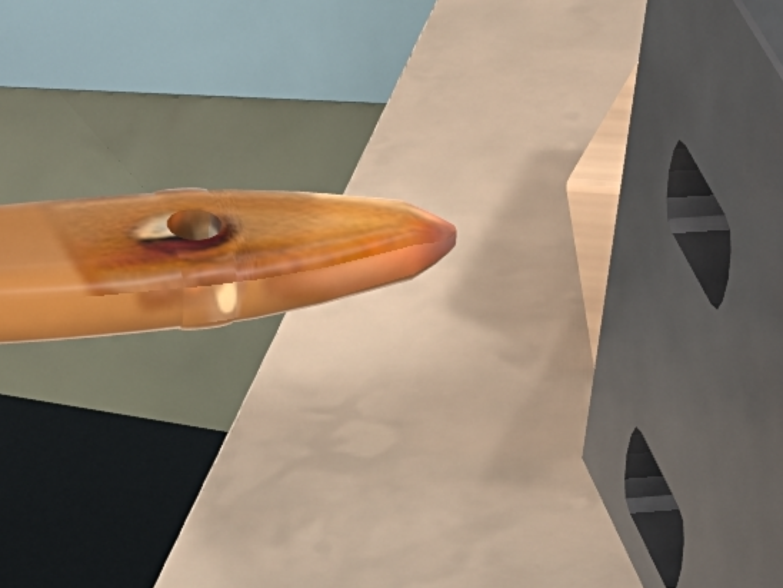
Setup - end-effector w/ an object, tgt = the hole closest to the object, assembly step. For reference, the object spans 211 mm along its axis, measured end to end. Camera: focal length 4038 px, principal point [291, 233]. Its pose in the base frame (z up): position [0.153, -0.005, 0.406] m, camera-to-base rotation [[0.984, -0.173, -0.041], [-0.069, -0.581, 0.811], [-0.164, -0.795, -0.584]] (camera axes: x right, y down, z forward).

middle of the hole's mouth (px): [698, 223]
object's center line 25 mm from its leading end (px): [250, 252]
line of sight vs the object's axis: 76°
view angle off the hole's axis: 71°
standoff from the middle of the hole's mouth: 32.4 mm
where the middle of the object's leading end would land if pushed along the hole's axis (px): [711, 219]
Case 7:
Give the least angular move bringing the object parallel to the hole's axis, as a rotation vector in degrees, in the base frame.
[0, 2, 0]
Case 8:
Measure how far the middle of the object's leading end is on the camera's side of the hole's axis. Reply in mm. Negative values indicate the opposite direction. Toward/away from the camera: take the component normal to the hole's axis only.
5.1
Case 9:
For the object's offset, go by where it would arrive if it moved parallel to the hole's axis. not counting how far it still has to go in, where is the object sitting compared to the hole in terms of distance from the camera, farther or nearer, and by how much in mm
nearer, 5.1 mm
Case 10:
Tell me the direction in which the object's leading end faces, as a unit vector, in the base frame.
[0.96, 0.15, -0.22]
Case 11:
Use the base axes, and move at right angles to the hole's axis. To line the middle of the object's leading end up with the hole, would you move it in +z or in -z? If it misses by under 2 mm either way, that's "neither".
-z
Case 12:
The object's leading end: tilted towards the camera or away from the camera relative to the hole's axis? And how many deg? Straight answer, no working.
1° towards
